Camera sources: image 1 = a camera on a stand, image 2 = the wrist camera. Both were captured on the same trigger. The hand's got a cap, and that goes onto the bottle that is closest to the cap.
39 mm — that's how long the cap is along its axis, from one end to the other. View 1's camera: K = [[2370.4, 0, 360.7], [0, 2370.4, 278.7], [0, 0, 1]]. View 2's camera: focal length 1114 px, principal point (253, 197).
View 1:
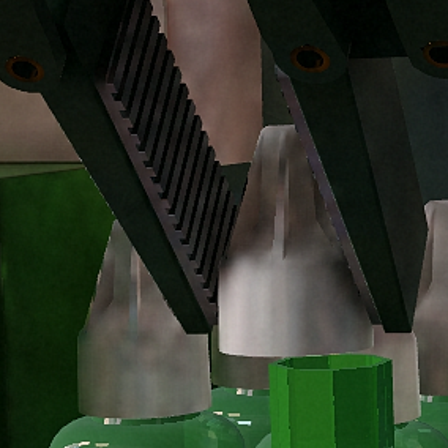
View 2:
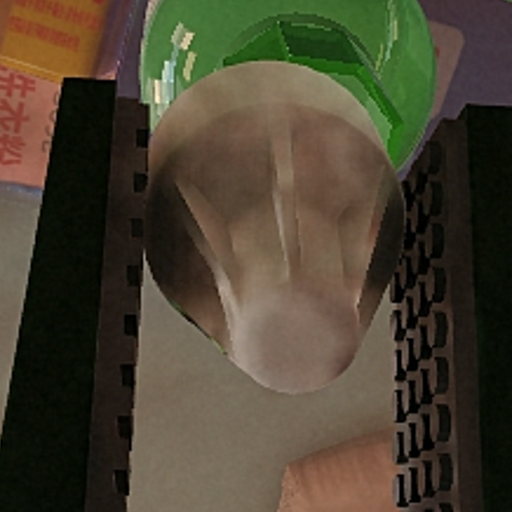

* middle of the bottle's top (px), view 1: (330, 361)
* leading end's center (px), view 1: (296, 349)
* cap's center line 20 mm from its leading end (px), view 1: (292, 235)
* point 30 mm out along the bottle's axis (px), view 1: (324, 191)
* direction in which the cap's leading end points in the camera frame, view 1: [0.03, 1.00, 0.08]
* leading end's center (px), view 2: (264, 178)
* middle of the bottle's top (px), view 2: (310, 145)
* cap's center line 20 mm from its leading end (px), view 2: (278, 248)
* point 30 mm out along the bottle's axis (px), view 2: (347, 258)
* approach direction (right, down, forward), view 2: [-0.06, -0.37, 0.93]
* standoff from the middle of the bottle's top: 2.6 mm
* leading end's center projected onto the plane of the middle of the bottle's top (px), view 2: (263, 170)
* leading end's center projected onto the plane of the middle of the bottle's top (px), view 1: (297, 364)
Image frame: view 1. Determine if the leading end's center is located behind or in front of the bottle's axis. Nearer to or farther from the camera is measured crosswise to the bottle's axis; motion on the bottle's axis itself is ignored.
in front
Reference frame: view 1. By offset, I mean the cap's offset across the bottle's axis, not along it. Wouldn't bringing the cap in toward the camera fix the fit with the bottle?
No
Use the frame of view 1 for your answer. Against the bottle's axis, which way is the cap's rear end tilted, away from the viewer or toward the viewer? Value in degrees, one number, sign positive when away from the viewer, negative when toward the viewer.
2
